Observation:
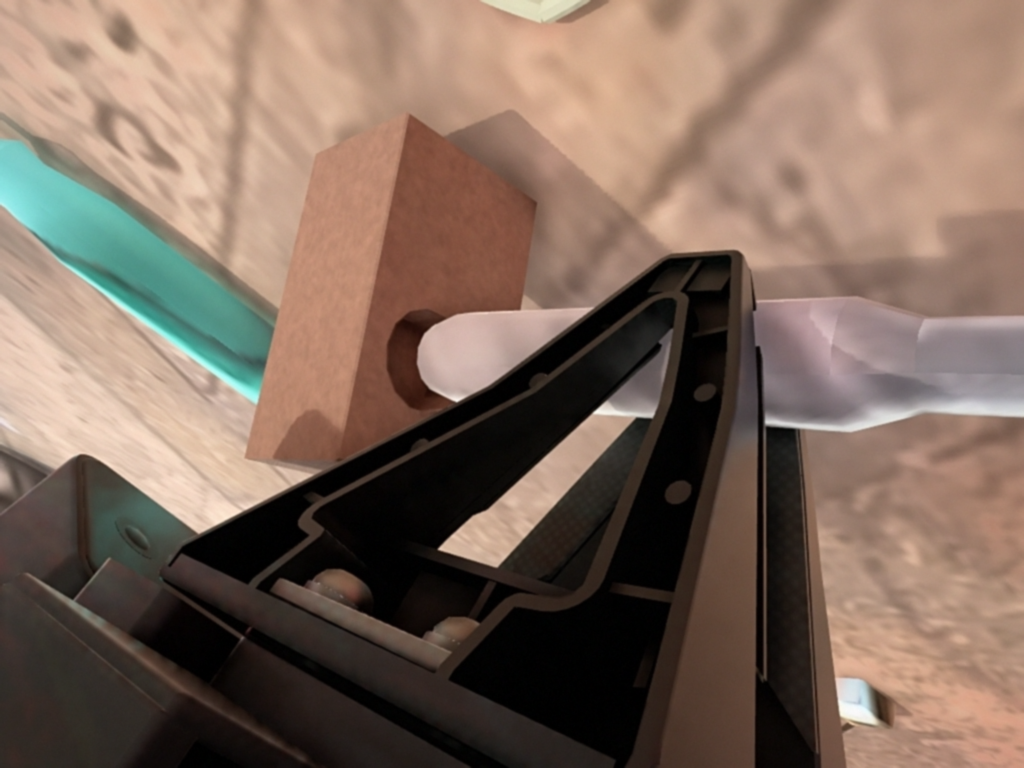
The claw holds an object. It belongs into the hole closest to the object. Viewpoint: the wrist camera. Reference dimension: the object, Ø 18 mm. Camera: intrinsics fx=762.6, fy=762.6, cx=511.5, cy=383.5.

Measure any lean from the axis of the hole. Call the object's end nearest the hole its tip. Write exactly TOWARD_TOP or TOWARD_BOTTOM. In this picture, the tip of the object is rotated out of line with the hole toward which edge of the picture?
TOWARD_TOP
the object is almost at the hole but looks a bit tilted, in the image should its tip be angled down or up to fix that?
its tip should be angled down.
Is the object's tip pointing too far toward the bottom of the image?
No
